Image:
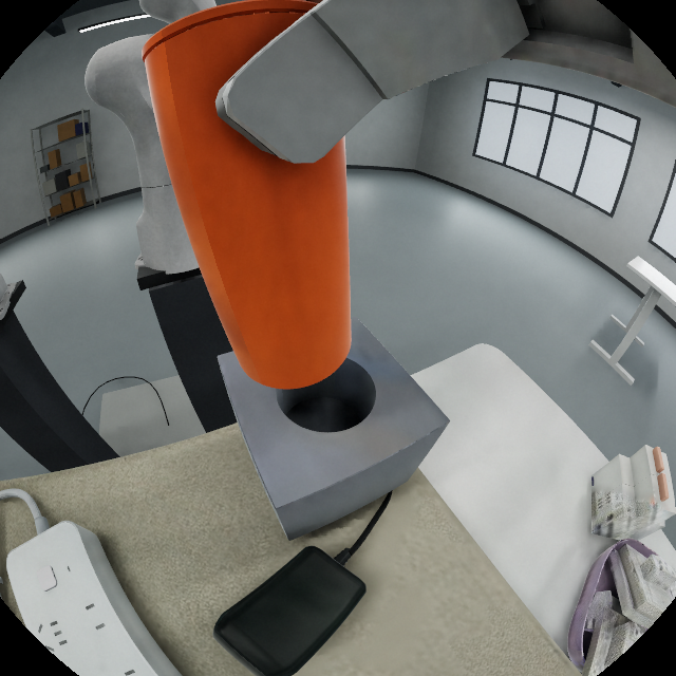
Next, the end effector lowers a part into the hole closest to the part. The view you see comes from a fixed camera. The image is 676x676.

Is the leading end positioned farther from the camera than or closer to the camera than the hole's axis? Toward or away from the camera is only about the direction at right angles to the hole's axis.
closer

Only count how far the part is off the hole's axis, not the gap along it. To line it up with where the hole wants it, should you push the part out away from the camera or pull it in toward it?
Push out

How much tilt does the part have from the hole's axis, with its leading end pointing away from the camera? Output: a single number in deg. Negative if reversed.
4.9

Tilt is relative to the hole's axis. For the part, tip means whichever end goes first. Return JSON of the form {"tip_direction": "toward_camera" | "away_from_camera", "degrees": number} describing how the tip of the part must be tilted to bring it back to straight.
{"tip_direction": "toward_camera", "degrees": 4.9}

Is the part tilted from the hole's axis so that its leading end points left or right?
right
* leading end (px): (293, 341)
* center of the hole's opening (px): (326, 389)
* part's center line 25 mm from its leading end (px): (282, 291)
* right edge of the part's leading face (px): (351, 338)
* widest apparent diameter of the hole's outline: 101 px
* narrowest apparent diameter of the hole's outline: 79 px
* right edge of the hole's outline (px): (375, 390)
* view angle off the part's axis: 44.0 degrees
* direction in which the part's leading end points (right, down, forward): [0.05, 0.69, 0.73]
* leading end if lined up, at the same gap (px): (331, 335)
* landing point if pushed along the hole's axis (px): (294, 395)
